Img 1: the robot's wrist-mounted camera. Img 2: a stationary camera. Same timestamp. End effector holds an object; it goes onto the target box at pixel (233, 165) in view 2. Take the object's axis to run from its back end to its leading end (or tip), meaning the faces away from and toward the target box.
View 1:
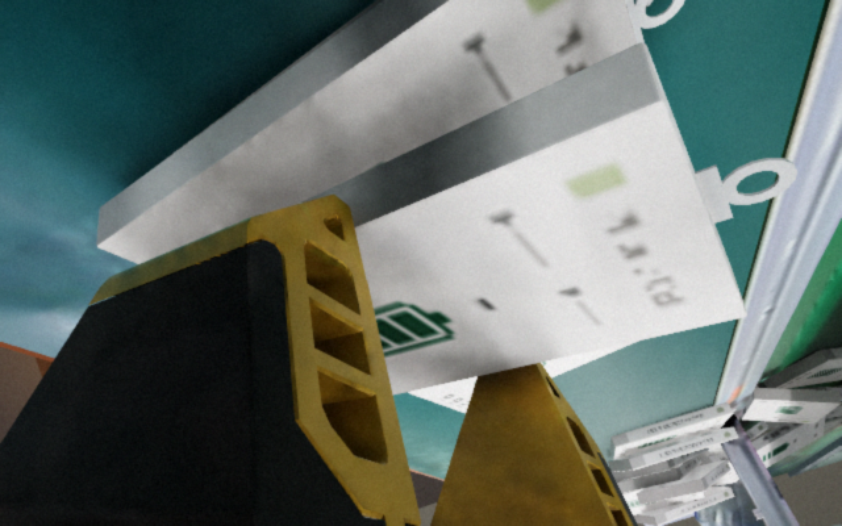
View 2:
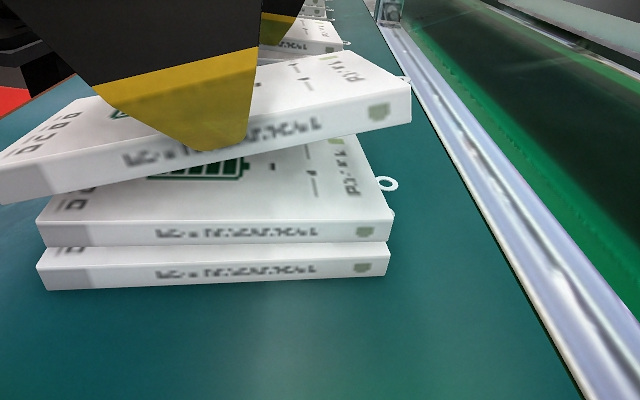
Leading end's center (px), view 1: x=419, y=277
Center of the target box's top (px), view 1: x=399, y=190
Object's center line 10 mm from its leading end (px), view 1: x=419, y=312
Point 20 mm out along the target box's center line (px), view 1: x=417, y=251
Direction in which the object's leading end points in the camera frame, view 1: [0.01, -0.85, 0.53]
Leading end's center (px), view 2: x=221, y=124
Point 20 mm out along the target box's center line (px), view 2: x=231, y=125
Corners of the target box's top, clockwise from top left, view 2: x=105, y=124, x=355, y=132, x=395, y=219, x=31, y=221
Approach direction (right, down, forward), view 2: [-0.10, 0.81, 0.58]
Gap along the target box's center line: 23 mm
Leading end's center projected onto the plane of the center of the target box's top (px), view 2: x=224, y=172
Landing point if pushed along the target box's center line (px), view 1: x=399, y=207

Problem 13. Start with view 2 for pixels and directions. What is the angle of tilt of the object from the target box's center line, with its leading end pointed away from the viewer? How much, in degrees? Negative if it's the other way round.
-8

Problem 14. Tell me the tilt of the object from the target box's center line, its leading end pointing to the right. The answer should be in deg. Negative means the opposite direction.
12

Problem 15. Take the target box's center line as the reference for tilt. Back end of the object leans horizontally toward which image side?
Left

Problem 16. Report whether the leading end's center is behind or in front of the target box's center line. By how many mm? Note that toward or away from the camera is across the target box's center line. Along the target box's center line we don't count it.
In front, 5 mm

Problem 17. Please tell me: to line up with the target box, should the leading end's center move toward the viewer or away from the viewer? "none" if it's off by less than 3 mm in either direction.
Away

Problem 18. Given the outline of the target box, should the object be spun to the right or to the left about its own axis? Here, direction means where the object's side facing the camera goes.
Left

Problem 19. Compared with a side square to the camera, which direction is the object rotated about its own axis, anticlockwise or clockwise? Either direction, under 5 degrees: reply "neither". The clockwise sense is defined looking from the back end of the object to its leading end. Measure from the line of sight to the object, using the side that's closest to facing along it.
Clockwise
